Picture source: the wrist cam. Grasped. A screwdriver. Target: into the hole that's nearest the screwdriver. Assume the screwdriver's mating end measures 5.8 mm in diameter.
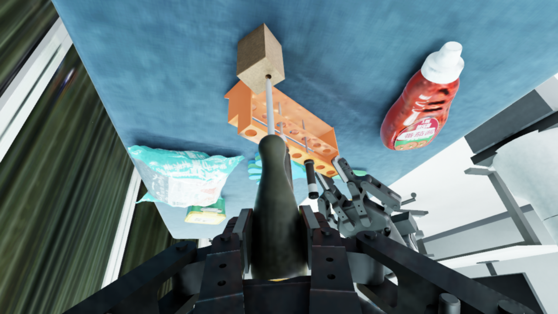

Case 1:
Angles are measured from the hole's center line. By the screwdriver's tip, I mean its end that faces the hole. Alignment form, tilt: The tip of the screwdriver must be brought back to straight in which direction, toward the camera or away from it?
The tip must be brought back 6° toward the camera.
